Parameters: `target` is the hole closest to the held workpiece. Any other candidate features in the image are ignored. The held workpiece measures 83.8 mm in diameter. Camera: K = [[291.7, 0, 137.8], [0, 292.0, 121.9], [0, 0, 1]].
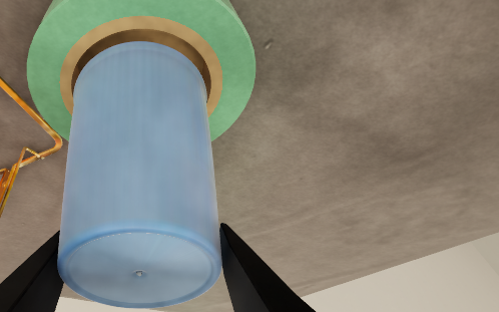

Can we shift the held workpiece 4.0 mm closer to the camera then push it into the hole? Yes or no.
No. Swing the held workpiece's tail end 8° farther from the camera, pivoting on its leading end. Then make that move, and guide it straight in.
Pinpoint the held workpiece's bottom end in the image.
[140, 104]
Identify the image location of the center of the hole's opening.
[141, 93]
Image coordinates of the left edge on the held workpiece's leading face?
[74, 105]
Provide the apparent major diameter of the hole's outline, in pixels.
140
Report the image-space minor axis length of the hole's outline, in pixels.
111
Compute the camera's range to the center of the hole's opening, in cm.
18.8 cm
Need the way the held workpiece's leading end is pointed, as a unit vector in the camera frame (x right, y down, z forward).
[0.01, -0.60, 0.80]
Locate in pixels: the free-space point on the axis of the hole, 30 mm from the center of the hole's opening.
[141, 126]
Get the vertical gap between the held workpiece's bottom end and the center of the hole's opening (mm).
5.9
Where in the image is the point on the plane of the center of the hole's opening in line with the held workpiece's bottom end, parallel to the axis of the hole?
[139, 98]
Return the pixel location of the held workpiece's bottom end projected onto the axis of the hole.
[141, 99]
